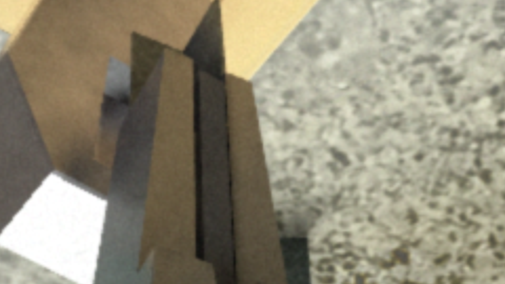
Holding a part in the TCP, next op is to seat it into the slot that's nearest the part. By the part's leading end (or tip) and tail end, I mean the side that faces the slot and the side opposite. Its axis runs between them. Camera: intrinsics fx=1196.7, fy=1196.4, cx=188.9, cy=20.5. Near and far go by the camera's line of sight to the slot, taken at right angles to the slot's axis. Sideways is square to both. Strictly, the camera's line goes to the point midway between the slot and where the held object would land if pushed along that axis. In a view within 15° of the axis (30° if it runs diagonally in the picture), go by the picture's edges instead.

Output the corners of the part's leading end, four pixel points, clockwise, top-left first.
[131, 34], [185, 56], [189, 156], [128, 133]

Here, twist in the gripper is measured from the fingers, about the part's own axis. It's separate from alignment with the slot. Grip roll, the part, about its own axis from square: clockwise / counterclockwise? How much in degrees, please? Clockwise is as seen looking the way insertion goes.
Counterclockwise, 1°

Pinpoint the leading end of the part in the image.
[158, 92]

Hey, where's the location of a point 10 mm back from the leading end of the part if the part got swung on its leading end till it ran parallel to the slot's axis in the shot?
[196, 47]

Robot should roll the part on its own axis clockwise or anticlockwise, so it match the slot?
clockwise

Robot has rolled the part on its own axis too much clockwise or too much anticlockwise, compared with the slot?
anticlockwise

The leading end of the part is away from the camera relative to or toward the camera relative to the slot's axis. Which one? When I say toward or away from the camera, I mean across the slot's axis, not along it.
Toward

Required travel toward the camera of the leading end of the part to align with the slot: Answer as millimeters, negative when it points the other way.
-7

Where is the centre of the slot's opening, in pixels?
[131, 120]

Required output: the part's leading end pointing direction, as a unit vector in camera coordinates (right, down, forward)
[-0.45, 0.76, 0.47]
